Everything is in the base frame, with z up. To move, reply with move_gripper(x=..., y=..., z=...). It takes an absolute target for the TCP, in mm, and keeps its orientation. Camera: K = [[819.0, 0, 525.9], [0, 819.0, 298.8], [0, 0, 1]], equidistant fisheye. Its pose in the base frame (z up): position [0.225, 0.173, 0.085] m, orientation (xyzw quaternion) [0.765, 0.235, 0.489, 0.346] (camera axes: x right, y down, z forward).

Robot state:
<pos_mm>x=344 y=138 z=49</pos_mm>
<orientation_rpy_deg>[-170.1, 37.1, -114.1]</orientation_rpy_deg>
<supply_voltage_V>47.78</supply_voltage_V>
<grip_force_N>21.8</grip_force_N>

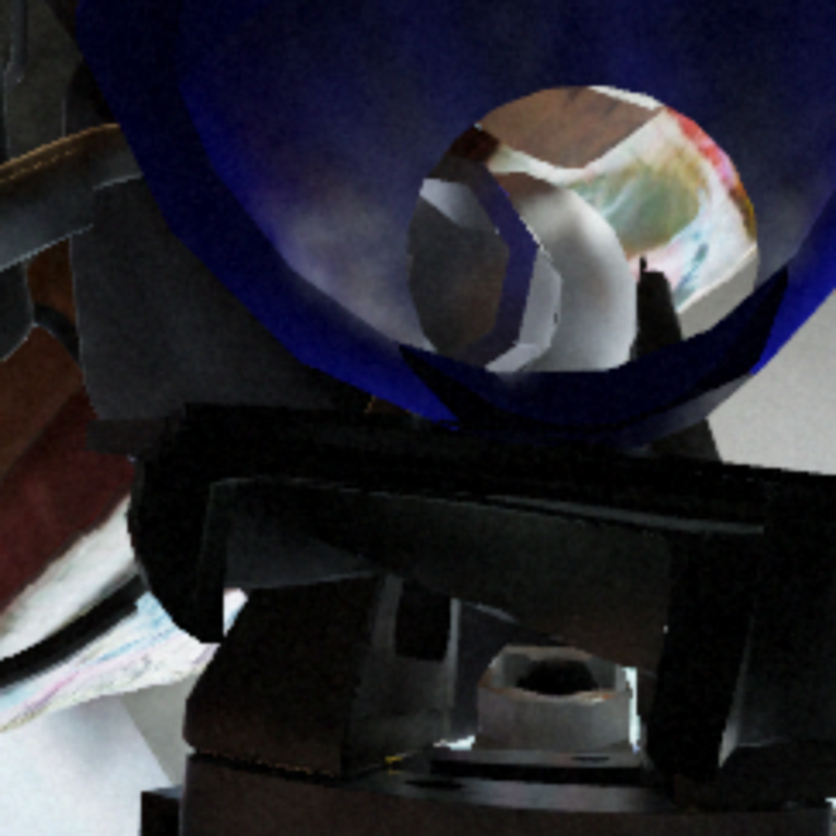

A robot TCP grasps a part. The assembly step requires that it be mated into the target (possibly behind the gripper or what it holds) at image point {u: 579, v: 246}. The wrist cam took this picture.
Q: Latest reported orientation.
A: [-170.1, 37.1, -114.1]
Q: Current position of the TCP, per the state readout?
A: x=344 y=138 z=49
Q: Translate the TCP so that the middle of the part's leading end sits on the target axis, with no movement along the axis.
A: move_gripper(x=347, y=144, z=55)
